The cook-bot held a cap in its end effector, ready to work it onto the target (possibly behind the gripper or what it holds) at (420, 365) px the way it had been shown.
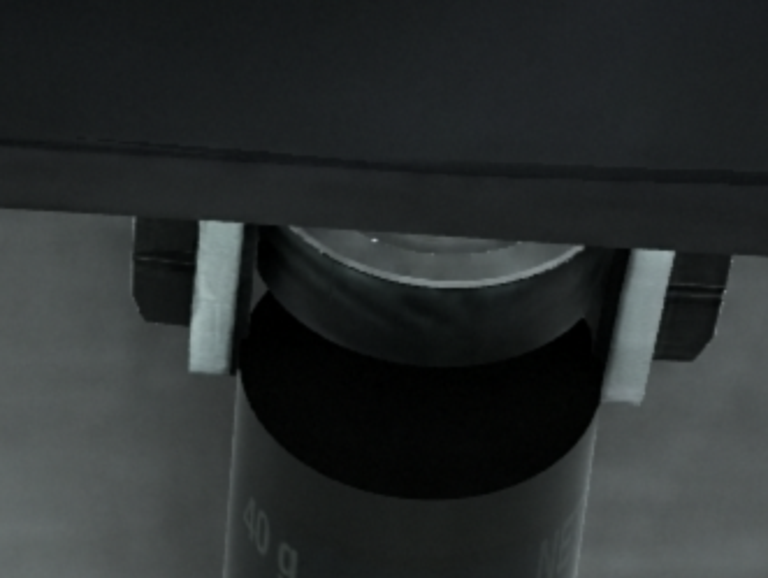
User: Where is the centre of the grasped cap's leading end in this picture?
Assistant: (429, 236)
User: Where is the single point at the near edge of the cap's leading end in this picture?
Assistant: (416, 366)
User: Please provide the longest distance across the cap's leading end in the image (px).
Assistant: 365 px
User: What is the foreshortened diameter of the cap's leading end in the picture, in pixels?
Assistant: 254 px
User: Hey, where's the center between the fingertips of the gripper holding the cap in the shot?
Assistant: (414, 329)
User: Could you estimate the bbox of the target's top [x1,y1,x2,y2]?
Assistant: [237, 235, 603, 501]
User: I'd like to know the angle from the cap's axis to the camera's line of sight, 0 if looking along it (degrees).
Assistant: 46°
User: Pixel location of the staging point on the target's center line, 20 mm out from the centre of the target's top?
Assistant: (434, 236)
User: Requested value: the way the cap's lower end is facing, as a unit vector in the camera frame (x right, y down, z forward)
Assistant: [-0.08, 0.68, 0.73]
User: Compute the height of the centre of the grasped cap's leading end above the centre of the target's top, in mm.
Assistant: 8 mm
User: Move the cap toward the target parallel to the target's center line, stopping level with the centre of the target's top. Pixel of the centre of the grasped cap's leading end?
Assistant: (424, 290)
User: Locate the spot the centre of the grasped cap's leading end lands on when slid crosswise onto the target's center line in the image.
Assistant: (426, 311)
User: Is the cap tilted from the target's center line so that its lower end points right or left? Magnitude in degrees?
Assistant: left, 1°
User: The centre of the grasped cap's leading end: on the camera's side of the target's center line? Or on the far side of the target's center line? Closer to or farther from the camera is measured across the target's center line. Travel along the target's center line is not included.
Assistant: far side
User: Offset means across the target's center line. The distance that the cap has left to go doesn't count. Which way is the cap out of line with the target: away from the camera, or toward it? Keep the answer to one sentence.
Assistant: It is out of line away from the camera.
